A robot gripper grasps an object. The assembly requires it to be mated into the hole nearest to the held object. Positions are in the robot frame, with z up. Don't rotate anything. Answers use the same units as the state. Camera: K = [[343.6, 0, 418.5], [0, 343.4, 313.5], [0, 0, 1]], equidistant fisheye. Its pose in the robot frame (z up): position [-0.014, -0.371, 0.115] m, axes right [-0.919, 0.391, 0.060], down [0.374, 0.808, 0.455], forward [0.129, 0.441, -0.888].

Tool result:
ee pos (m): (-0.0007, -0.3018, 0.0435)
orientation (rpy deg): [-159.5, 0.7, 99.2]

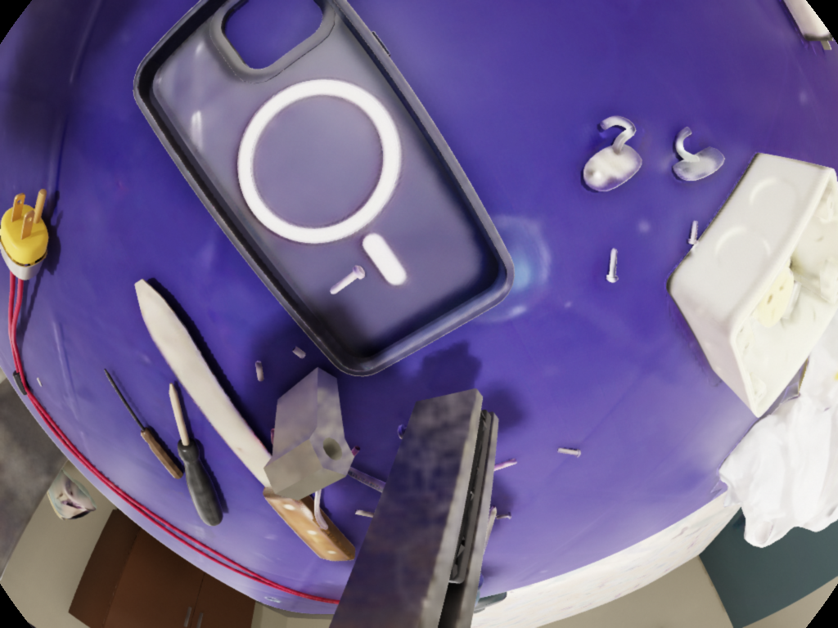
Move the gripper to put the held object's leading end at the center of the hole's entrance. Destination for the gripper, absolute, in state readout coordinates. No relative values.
(0.0276, -0.2980, 0.0371)

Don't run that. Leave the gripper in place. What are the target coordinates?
(-0.0007, -0.3018, 0.0435)
